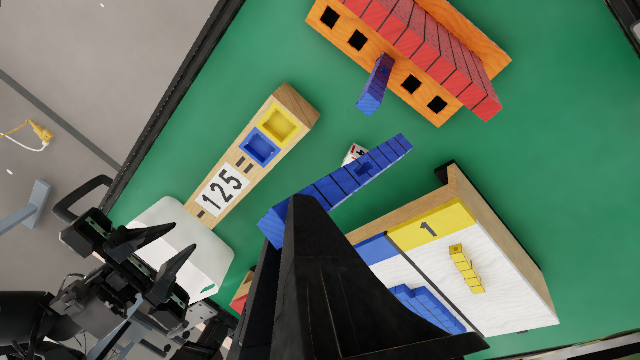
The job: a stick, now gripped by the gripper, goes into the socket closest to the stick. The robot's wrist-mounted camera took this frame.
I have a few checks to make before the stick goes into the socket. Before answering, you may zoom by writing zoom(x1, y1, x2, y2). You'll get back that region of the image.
zoom(290, 30, 470, 210)
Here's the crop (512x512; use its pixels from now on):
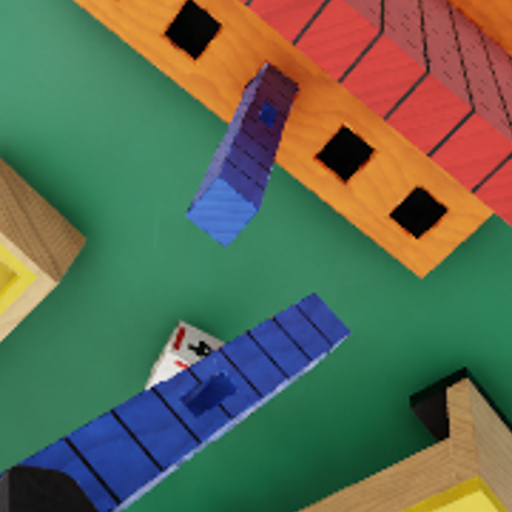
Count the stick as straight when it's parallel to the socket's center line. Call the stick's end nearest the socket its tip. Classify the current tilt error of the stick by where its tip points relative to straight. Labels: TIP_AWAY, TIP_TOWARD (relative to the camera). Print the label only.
TIP_AWAY
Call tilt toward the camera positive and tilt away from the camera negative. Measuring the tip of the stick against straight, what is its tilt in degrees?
-12°
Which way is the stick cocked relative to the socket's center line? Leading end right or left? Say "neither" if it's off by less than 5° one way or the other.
right
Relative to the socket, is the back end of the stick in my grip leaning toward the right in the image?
No
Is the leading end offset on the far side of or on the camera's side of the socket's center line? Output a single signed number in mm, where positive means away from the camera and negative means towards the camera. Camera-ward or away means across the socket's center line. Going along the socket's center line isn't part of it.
2.1
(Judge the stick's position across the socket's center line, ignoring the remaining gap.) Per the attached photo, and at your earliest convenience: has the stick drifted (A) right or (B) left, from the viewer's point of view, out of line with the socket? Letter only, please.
B
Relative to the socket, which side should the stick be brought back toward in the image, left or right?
Right
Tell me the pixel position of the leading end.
[314, 329]
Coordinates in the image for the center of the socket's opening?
[345, 154]
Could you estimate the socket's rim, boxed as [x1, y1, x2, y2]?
[312, 123, 377, 184]
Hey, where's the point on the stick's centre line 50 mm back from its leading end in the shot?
[231, 384]
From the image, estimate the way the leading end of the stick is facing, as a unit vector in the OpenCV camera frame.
[0.55, -0.32, 0.77]
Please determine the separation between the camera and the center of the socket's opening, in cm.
36.5 cm
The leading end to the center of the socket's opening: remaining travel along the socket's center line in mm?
Hard to tell at this size: about 123 to 161 mm. A closer look would help.
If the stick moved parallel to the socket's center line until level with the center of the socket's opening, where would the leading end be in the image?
[339, 159]
